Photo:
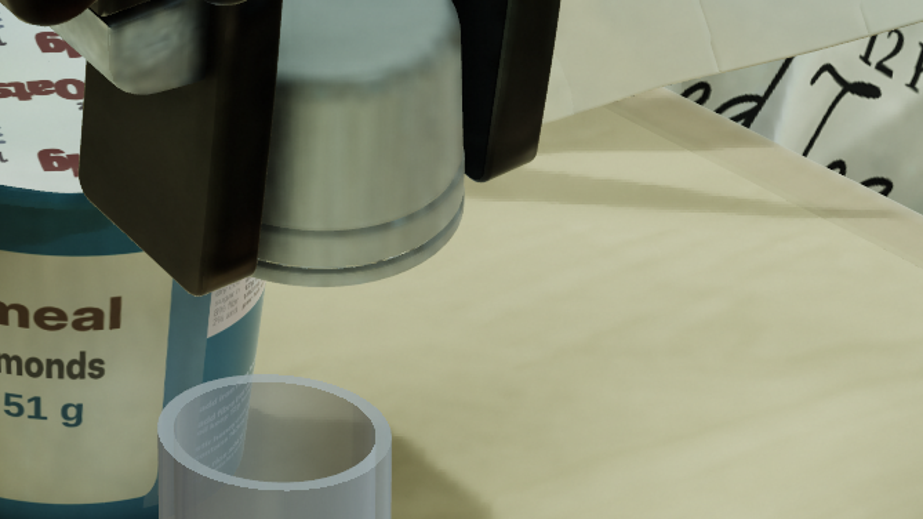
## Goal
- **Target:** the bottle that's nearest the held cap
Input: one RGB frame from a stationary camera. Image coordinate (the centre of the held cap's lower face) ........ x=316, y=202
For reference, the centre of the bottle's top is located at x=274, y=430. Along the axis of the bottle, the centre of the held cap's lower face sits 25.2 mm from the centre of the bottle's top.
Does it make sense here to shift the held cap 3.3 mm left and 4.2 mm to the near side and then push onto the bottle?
No. Tilt the held cap's top 7° to the far side, pivoting on its lower end. Then make that move, and slide it straight on.
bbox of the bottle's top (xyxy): [158, 373, 390, 490]
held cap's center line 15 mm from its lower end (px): x=320, y=81
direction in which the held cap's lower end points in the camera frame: [-0.08, 0.80, 0.59]
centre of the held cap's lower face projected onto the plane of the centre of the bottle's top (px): x=306, y=412
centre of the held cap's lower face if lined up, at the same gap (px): x=283, y=219
